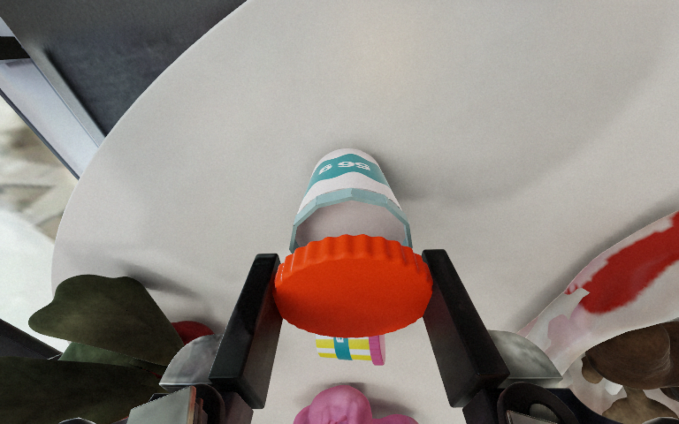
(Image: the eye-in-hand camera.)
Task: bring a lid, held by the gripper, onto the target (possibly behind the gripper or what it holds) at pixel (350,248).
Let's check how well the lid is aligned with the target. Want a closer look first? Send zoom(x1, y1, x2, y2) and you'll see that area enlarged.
zoom(240, 140, 460, 360)
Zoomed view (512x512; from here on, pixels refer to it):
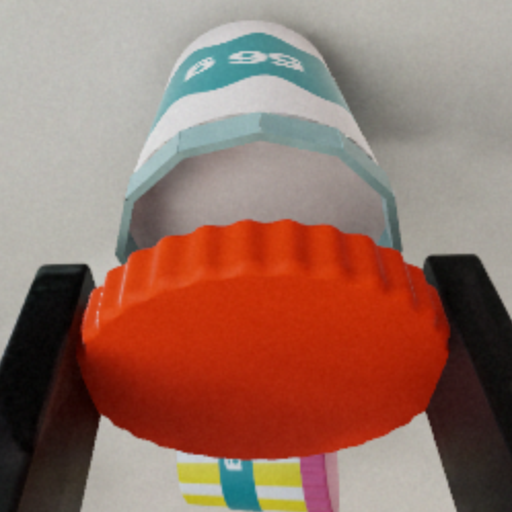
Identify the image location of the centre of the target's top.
[258, 253]
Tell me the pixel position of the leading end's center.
[261, 336]
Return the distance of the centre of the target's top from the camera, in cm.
8.9 cm
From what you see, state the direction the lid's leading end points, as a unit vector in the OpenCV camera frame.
[0.00, -0.66, 0.76]
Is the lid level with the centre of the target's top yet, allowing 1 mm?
No
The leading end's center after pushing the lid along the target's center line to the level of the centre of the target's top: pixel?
[257, 276]
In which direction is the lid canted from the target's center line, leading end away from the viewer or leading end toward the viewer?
Toward
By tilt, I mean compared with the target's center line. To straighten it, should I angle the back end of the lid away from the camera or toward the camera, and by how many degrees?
Toward the camera, 5 degrees
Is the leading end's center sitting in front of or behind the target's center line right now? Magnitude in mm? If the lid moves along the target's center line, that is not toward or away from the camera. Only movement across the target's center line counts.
Behind, 5.3 mm
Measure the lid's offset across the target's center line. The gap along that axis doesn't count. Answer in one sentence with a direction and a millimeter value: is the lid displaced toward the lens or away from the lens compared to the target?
It is displaced 5.3 mm away from the lens.
